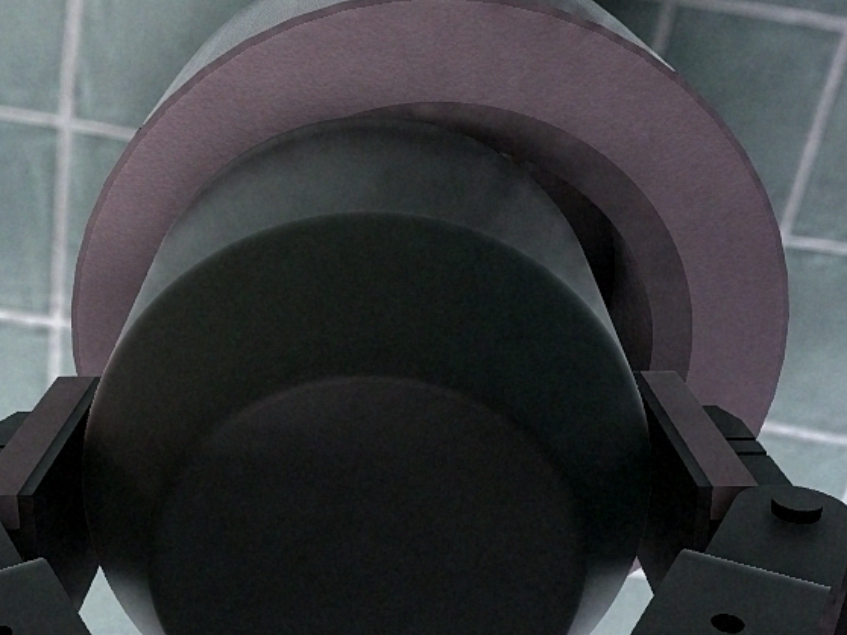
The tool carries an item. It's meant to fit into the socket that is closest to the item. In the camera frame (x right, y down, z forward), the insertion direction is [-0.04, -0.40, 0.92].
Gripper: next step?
Tilt the item's tail end 6 degrees away from the viewer, pivoting on its leading end. Shift the item 10 mm to the right and 7 mm away from the viewer. Then slide it straight in.

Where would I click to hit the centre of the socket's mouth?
[434, 356]

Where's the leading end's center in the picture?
[372, 344]

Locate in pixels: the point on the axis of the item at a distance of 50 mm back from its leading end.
[369, 493]

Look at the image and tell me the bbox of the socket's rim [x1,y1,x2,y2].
[214, 145, 652, 535]

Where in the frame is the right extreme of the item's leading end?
[599, 331]

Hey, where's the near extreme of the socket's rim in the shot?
[425, 144]

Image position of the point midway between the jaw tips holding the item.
[371, 435]

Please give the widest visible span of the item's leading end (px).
457 px

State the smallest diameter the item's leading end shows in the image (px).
426 px

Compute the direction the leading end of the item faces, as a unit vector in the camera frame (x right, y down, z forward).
[-0.04, -0.30, 0.95]

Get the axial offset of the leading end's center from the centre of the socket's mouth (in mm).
7 mm

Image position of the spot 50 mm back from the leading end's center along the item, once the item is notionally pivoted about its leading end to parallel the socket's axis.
[371, 531]

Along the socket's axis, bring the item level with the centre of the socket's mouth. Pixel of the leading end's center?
[372, 325]
